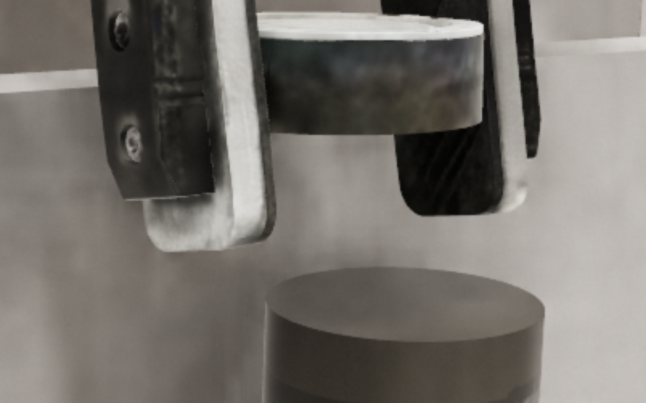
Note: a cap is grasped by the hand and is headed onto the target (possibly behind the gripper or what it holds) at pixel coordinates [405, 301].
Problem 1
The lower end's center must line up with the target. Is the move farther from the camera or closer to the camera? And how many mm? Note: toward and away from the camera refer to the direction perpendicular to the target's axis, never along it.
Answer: farther, 8.2 mm
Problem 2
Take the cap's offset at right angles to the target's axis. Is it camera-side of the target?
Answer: Yes.
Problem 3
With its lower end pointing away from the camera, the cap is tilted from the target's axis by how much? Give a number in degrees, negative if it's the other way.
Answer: -3
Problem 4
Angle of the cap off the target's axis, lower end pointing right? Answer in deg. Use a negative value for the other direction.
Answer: +1
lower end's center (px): (334, 116)
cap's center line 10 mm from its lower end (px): (335, 43)
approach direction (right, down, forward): [-0.04, 0.99, 0.15]
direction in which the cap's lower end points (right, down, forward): [-0.02, 0.99, 0.11]
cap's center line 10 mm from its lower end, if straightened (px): (337, 43)
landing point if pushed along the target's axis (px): (327, 313)
